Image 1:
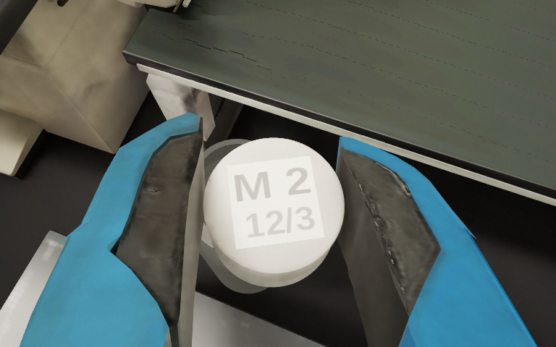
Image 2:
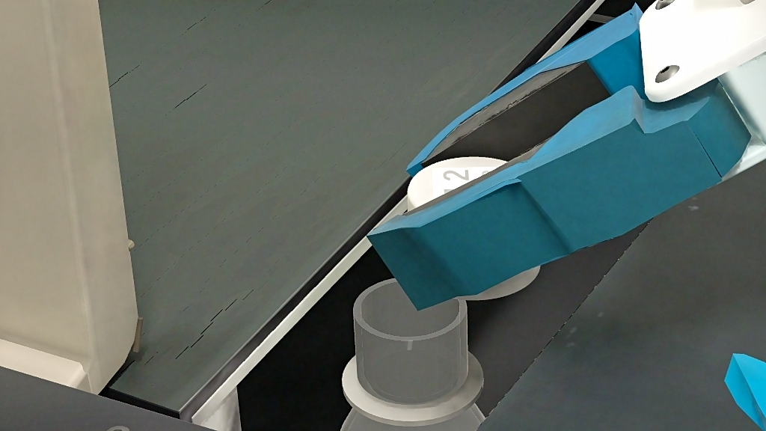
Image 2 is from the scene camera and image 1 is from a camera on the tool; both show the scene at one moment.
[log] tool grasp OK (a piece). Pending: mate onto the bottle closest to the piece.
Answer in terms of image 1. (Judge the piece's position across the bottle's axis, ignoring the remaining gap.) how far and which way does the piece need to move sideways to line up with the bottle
11.5 mm left
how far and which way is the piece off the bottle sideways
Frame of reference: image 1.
11.5 mm right
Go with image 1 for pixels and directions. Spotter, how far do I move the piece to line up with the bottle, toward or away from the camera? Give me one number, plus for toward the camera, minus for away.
-19.3 mm
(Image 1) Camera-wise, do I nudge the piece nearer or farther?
farther
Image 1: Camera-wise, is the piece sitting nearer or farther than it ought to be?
nearer
